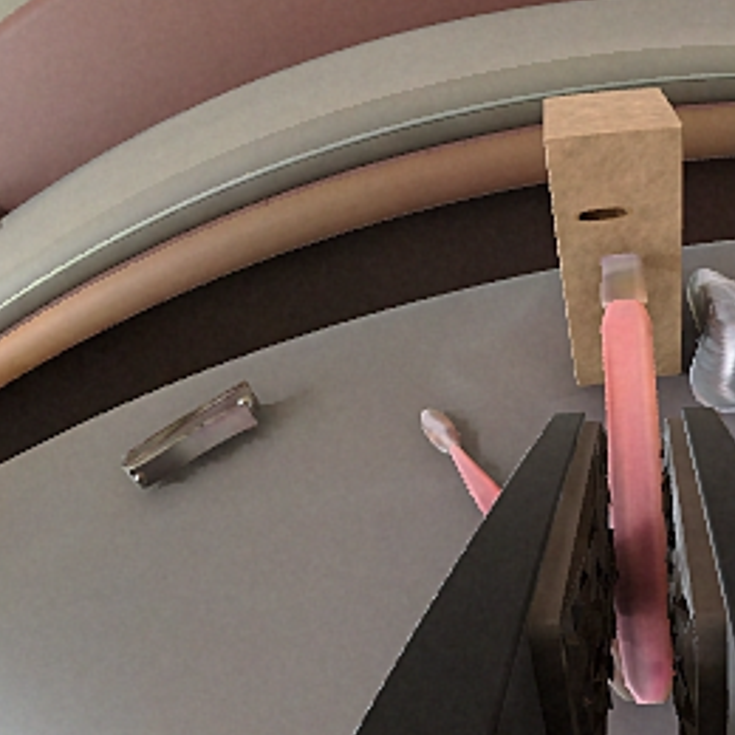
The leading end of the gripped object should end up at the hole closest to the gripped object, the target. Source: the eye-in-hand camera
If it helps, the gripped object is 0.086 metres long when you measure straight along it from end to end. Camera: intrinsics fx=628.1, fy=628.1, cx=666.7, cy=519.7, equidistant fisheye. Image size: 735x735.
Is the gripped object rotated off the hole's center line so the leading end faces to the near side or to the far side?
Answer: near side
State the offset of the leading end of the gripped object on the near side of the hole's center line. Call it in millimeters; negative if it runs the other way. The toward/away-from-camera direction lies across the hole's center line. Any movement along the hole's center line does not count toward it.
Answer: -9.3
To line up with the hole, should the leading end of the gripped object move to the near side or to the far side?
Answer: near side
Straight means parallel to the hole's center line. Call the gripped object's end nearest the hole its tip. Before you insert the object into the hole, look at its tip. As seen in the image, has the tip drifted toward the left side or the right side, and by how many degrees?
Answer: The right side, 6 degrees
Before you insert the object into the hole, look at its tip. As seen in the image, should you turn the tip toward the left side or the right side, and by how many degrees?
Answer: The left side, 6 degrees
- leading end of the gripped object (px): (622, 256)
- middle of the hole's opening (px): (603, 214)
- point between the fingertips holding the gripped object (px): (638, 506)
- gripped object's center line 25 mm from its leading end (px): (627, 344)
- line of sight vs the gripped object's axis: 39°
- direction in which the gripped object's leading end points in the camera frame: [-0.08, -0.89, 0.45]
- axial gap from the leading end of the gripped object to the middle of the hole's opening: 2.6 mm
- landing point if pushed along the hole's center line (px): (620, 250)
